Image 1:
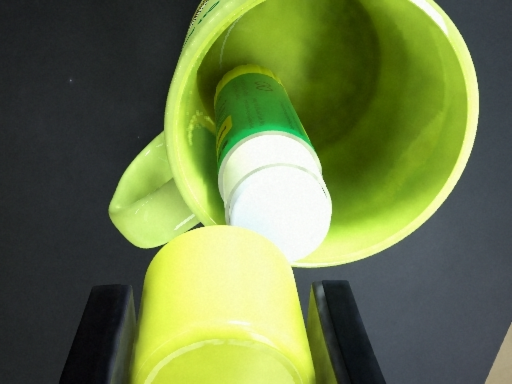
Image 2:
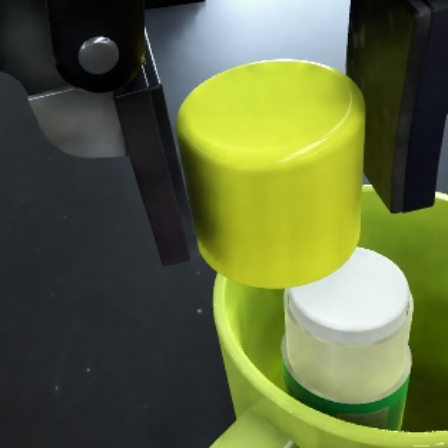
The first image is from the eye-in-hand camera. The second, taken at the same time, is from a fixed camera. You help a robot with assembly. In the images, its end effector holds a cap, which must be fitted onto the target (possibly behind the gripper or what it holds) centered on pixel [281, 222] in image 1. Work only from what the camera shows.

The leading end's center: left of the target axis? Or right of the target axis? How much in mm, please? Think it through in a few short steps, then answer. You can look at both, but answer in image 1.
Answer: Leading end at (219, 290), target at (281, 222)
Gap along the axis ≈ 24.2 mm
Pushed straight on, it lands at (218, 232)
Its miss has a component of 63.6 px left
Scale that way ≈ 4.11 px/mm
Offset = 63.6 / 4.11 = 15.5 mm
Answer: Left, 15.5 mm
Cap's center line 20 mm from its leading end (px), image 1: (221, 359)
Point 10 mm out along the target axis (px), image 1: (286, 243)
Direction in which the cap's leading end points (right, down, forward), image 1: [-0.07, -0.44, 0.90]
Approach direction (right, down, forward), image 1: [-0.07, -0.42, 0.90]
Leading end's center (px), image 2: (274, 228)
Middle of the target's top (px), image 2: (346, 284)
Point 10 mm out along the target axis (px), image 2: (347, 253)
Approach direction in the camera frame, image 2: [0.26, 0.72, 0.64]
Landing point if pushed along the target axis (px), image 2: (280, 305)
